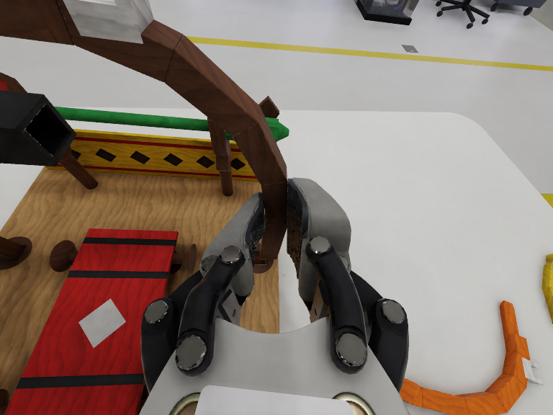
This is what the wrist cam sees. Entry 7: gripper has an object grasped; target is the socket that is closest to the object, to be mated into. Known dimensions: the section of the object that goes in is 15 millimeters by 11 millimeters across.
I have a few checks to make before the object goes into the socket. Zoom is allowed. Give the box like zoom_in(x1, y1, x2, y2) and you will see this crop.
zoom_in(210, 190, 310, 290)
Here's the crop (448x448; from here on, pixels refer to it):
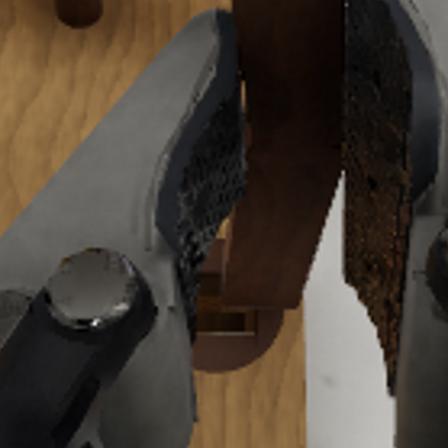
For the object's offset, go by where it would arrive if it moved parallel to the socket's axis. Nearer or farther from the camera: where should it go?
nearer
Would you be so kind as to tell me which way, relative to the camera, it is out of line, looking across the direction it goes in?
Away from the camera
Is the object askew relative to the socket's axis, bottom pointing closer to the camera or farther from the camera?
closer
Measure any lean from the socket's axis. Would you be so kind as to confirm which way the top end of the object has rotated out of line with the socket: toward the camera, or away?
Away
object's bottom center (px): (258, 288)
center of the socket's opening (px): (216, 303)
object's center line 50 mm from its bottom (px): (286, 165)
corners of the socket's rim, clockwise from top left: (178, 273), (255, 275), (255, 333), (175, 331)
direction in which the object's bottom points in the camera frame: [-0.12, 0.56, 0.82]
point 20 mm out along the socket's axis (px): (221, 269)
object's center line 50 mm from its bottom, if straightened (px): (285, 184)
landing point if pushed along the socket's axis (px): (255, 298)
